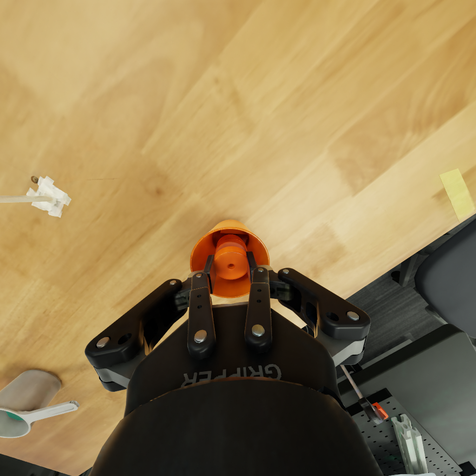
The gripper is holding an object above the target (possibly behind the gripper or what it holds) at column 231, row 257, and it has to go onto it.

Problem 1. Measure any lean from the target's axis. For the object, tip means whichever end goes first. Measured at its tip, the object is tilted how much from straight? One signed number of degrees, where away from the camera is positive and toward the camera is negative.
-12°
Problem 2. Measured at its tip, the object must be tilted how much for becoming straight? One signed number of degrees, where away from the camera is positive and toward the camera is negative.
+12°
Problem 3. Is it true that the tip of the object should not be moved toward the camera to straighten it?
Yes
